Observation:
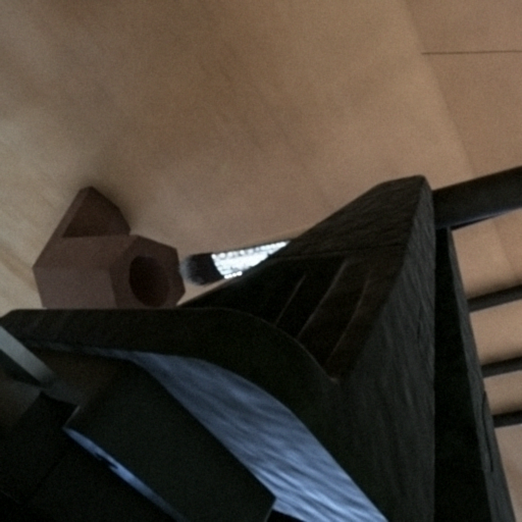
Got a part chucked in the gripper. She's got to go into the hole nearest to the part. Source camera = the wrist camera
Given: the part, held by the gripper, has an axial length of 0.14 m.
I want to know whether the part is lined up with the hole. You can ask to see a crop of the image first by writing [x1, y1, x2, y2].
[70, 180, 290, 400]
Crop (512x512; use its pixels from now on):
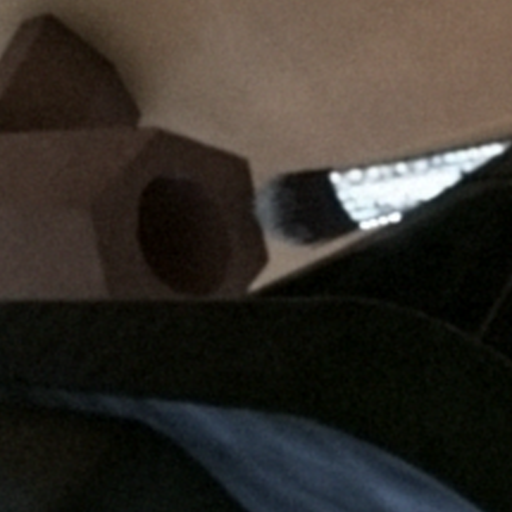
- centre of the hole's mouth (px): [185, 237]
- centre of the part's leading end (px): [263, 221]
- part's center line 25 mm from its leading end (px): [421, 180]
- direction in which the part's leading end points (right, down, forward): [-0.78, 0.20, 0.60]
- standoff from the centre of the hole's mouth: 3.8 mm
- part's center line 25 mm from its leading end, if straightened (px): [410, 227]
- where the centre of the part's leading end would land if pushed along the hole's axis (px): [243, 221]
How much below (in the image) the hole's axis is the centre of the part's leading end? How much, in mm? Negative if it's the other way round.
-2.3
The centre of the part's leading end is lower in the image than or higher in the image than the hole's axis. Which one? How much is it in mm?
higher, 2.3 mm
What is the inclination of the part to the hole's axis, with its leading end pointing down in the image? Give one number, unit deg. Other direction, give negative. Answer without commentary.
12
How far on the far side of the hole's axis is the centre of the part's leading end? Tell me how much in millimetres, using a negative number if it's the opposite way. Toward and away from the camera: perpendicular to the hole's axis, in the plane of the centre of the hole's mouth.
8.5
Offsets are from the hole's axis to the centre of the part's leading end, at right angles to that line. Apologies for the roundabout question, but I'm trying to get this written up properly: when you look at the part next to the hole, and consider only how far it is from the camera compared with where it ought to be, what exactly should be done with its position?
Move it closer to the camera
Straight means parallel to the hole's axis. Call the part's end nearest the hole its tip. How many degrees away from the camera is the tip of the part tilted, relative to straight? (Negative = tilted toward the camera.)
-5°
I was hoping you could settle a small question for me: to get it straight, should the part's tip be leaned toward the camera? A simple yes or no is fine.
No
